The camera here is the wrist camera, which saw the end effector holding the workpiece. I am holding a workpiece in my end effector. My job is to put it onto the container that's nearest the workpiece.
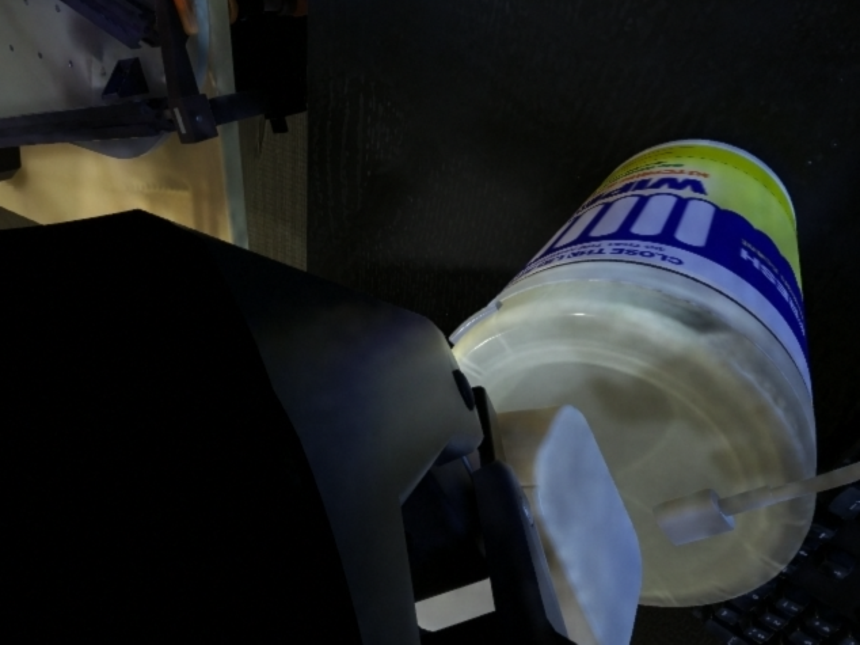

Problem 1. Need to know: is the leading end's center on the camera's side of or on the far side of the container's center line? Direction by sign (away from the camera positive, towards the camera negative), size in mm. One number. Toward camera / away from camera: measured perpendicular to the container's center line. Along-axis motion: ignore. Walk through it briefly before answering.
Leading end at (519, 478), container at (589, 471)
Gap along the axis ≈ 36.3 mm
Pushed straight on, it lands at (567, 389)
Its miss has a component of 63.5 px towards the camera
Scale that way ≈ 2.75 px/mm
Offset = 63.5 / 2.75 = 23.1 mm
So: -23.1

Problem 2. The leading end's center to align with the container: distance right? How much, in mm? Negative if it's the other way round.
14.3
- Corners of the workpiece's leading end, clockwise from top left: (413, 425), (582, 402), (641, 540), (471, 536)
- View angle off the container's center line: 44°
